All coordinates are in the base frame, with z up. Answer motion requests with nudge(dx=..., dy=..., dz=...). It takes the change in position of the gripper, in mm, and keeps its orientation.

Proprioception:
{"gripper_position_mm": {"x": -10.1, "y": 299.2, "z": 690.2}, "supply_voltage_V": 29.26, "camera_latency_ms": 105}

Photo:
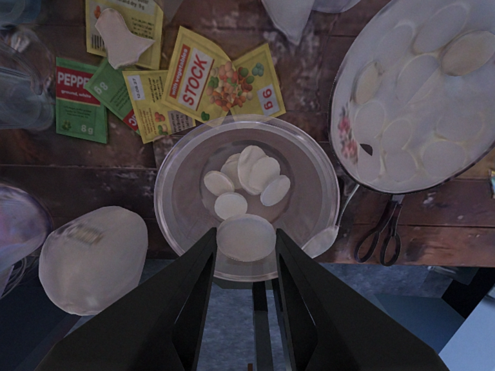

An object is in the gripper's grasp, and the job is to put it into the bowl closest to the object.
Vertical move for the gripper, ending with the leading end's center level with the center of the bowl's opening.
nudge(dx=0.0, dy=0.0, dz=-49.6)
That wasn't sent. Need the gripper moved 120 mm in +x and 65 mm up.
nudge(dx=120.0, dy=0.0, dz=65.0)
